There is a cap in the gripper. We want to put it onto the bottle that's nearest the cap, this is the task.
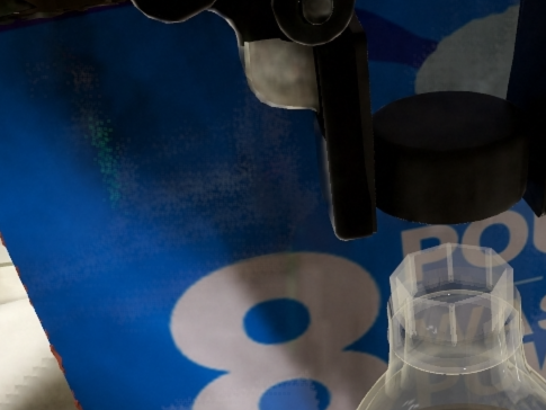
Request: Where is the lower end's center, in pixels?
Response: (443, 184)
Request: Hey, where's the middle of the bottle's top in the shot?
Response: (449, 272)
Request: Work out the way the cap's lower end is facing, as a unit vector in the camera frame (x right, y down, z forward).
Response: [0.11, 0.79, 0.60]
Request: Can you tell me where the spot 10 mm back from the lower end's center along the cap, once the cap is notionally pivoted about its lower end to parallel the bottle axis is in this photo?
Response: (440, 135)
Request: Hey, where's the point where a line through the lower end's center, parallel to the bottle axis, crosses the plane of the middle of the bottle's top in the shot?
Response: (448, 271)
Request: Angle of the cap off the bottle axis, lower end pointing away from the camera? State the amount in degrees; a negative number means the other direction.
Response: 2.4
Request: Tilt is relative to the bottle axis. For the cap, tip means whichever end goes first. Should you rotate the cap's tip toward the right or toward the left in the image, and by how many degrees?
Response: Toward the right, 4.3°
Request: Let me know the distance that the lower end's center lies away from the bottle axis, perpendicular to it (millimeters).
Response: 0
